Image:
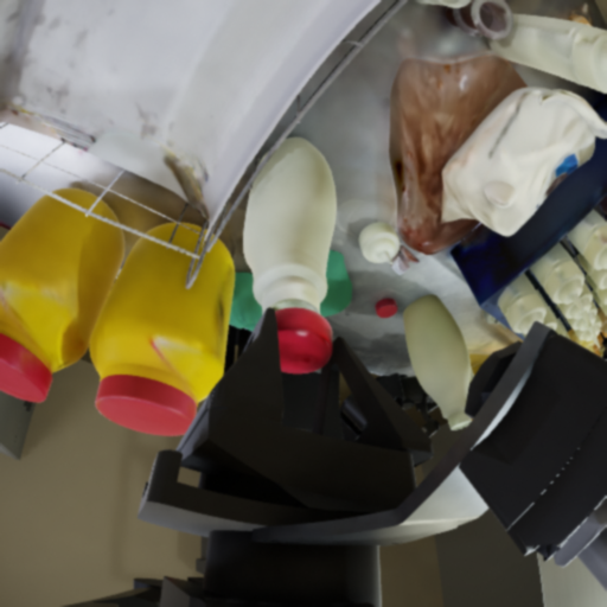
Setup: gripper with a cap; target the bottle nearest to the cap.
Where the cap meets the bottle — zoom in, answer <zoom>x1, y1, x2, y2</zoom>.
<zoom>240, 270, 360, 390</zoom>
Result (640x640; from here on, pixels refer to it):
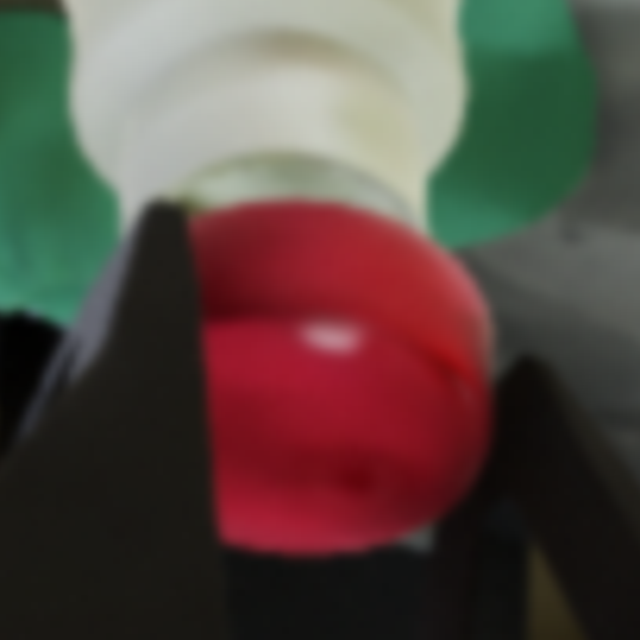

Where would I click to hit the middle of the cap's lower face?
(300, 338)

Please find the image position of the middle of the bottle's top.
(275, 259)

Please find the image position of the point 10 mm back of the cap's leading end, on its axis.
(295, 415)

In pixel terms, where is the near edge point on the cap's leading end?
(296, 196)

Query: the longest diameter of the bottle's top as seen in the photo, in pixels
306 px

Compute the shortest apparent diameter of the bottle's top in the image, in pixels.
196 px

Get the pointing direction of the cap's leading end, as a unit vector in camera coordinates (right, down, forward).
[0.04, -0.67, 0.74]

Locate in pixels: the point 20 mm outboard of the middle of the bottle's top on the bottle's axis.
(282, 414)

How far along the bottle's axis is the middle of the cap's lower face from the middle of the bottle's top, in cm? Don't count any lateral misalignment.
1.37 cm

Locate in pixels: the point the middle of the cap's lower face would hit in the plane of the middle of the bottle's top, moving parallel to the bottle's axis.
(294, 233)

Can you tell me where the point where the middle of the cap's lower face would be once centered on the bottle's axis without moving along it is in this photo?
(280, 363)

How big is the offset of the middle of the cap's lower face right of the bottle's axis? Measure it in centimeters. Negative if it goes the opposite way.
+0.22

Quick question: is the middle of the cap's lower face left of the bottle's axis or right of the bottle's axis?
Right

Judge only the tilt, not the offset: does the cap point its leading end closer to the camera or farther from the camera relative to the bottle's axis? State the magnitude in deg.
Farther, 6°

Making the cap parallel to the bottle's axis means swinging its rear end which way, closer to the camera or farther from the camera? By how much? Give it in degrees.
Farther, 6°

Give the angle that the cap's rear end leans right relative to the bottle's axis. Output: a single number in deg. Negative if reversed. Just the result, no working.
-6

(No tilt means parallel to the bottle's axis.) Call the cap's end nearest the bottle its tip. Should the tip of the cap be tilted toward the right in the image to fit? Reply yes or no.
no

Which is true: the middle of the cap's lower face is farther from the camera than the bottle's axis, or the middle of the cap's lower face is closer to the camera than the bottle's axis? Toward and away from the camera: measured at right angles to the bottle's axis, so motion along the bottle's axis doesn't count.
Closer
